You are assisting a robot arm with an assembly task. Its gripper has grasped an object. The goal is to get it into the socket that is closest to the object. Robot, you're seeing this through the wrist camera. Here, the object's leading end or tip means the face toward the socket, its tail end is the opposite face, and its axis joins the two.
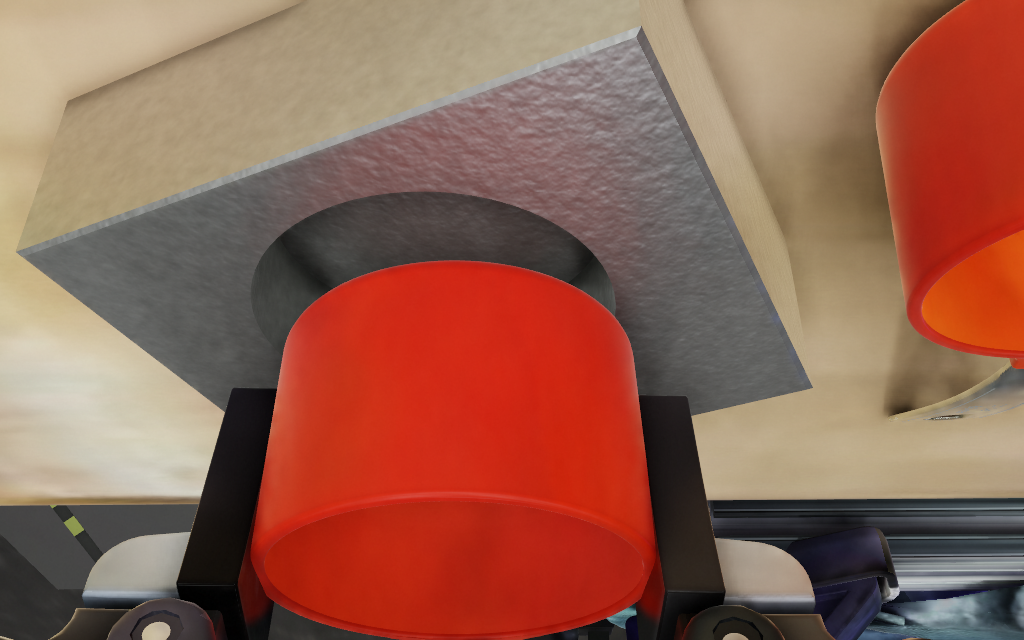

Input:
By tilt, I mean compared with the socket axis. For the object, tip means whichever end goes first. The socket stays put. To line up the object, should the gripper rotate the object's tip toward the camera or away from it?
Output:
Rotate the tip 2.6° away from the camera.

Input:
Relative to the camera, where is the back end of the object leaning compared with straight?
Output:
Away from the camera

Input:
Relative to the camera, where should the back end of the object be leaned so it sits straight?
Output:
Toward the camera

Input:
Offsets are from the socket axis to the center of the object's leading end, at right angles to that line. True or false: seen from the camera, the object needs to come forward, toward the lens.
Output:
True

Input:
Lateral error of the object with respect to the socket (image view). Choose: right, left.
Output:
Right

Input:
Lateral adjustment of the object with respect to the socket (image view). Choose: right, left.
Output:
Left

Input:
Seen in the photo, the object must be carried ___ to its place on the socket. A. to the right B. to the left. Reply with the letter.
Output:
B
